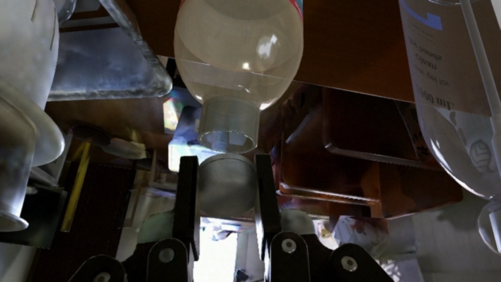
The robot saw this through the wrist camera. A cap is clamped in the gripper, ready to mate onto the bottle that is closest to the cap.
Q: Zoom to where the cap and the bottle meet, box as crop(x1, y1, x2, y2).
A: crop(180, 80, 320, 220)
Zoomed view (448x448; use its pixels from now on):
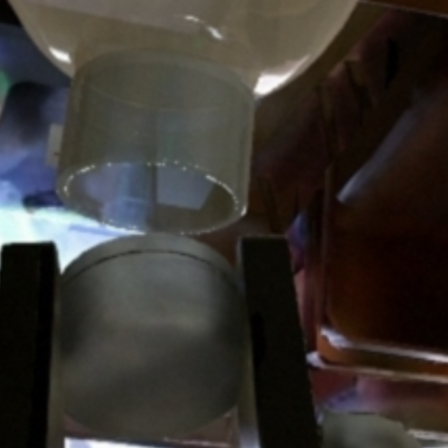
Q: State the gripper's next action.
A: Swing the cap's tail end 6.8° left and 26.5° to the far side, pivoting on its leading end. Shift the cap 1.1 mm left and 11.0 mm to the near side. Then slide it straight on.
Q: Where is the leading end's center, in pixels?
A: (147, 299)
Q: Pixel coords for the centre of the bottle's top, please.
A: (150, 200)
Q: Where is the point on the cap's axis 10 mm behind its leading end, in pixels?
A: (150, 354)
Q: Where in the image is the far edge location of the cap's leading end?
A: (145, 361)
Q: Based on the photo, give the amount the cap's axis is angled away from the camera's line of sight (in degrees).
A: 46.6
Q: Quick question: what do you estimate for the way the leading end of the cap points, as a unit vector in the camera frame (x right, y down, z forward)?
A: [-0.10, -0.65, 0.75]
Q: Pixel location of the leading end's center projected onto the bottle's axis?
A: (142, 273)
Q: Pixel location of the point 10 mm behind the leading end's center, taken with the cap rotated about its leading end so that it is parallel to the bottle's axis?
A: (139, 369)
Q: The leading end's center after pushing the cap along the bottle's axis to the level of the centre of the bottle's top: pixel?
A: (155, 230)
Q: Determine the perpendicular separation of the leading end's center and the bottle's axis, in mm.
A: 11.0
